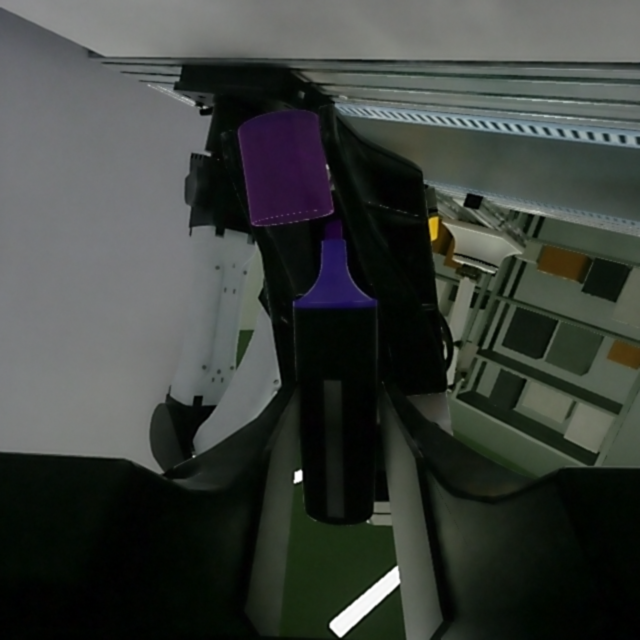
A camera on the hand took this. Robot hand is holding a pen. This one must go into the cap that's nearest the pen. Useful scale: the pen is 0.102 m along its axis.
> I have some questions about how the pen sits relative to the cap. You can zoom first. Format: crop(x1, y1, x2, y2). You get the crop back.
crop(180, 90, 490, 400)
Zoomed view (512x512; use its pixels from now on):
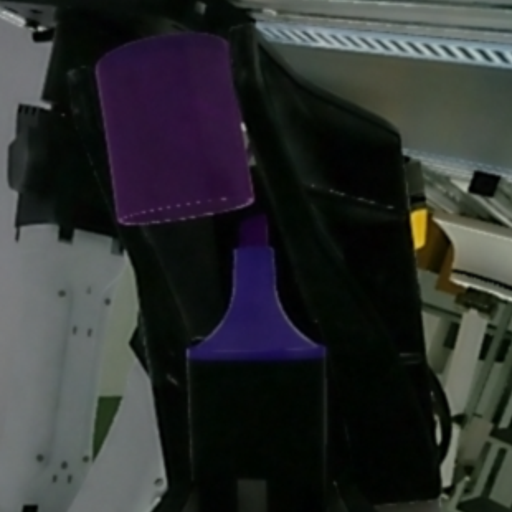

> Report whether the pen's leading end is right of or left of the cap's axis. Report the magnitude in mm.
Right, 13 mm

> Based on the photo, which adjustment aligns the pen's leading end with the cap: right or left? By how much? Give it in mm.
Left, 13 mm

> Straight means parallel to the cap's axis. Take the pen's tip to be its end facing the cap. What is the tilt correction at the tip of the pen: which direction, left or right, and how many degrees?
Left, 7°

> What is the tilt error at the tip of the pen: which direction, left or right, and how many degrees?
Right, 7°

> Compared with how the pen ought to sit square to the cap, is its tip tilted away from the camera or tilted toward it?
Toward it

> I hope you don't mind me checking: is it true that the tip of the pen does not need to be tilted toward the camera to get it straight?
Yes

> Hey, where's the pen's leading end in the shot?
[253, 213]

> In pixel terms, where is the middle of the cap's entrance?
[186, 211]

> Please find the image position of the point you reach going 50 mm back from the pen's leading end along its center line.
[258, 465]

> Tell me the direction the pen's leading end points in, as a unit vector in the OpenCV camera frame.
[-0.02, -0.99, -0.12]

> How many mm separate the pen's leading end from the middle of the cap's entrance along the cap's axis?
3 mm

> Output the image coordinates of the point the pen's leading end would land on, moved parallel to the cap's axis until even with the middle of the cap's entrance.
[251, 200]

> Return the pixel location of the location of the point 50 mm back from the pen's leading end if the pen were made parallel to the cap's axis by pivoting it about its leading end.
[290, 466]
